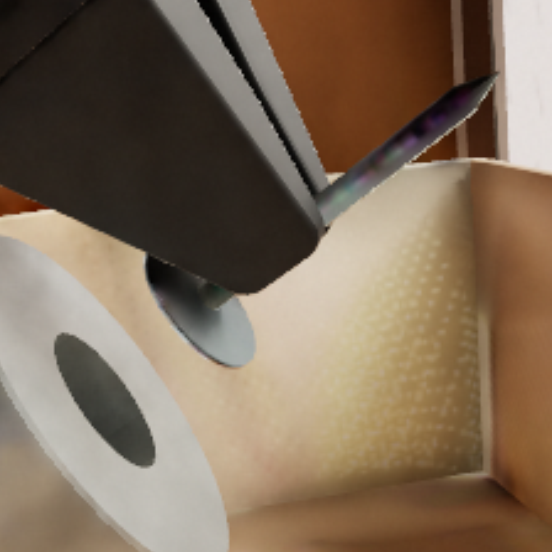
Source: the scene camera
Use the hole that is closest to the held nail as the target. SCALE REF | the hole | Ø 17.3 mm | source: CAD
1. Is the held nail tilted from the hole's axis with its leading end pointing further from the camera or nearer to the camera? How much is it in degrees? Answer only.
12 degrees further

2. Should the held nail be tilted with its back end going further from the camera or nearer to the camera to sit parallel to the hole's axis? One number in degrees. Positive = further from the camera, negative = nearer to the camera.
12

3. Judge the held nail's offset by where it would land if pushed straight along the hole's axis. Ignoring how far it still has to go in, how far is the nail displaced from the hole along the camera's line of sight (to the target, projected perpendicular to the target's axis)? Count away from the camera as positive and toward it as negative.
+2.8 mm

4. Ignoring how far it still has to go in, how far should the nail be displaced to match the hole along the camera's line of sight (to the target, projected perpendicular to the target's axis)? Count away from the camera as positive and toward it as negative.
-2.8 mm
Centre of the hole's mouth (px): [105, 399]
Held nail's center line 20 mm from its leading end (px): [333, 198]
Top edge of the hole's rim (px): [57, 333]
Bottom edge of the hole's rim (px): [153, 466]
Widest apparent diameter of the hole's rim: 161 px
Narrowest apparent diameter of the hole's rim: 51 px
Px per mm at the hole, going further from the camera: 3.0
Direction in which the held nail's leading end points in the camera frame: [-0.67, 0.53, 0.52]
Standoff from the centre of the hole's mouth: 12.5 mm
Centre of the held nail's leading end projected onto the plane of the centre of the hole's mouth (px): [99, 377]
